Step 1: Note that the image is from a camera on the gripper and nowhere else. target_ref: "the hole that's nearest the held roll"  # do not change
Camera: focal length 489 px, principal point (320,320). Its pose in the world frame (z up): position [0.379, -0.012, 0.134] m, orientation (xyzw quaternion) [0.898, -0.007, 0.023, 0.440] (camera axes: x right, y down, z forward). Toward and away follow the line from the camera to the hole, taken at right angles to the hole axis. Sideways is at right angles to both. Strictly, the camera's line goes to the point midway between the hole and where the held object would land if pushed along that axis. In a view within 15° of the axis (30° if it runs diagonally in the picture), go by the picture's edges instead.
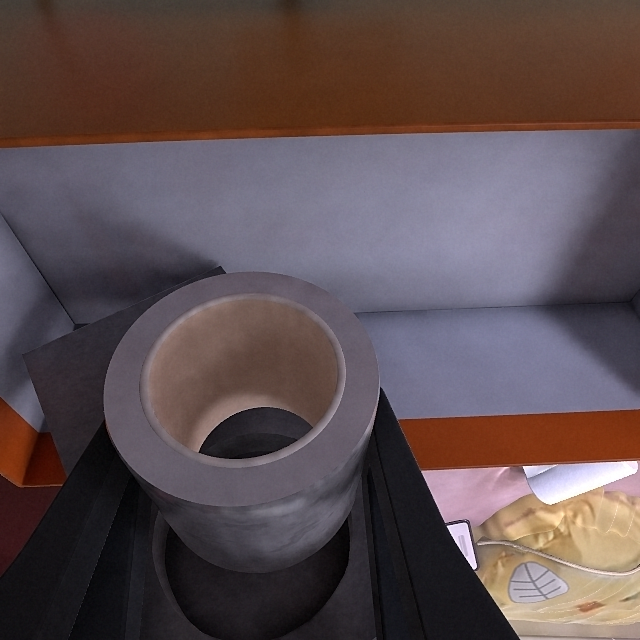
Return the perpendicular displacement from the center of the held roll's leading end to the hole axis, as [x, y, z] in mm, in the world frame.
[-3.6, 0.0, 7.2]
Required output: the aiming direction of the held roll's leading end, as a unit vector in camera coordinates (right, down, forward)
[-0.02, 0.62, 0.78]
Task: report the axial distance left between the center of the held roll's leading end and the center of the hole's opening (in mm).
21 mm
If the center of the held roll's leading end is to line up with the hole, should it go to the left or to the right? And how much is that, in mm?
Left, 6 mm
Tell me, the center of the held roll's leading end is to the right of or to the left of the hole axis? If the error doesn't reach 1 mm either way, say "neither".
Right
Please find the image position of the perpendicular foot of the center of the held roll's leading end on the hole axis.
(244,498)
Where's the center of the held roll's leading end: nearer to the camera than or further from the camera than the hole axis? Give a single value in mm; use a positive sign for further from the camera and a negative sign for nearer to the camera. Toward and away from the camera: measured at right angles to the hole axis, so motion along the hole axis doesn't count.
6
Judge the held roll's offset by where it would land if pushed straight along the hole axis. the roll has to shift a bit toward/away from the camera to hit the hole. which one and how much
toward, 6 mm
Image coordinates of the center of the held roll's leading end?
(261,467)
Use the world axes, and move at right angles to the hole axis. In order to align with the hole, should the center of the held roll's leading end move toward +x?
No
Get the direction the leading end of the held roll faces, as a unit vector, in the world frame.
[-0.02, -1.00, 0.01]
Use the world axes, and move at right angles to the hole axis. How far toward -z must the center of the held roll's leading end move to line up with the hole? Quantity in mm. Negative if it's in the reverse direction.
-7
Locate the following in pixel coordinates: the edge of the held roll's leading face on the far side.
(237,387)
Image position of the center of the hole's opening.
(254,524)
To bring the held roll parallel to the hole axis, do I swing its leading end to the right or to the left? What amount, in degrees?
Right, 1 deg
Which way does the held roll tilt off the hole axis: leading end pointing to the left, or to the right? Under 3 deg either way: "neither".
neither
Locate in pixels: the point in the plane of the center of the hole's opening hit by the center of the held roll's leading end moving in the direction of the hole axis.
(268,496)
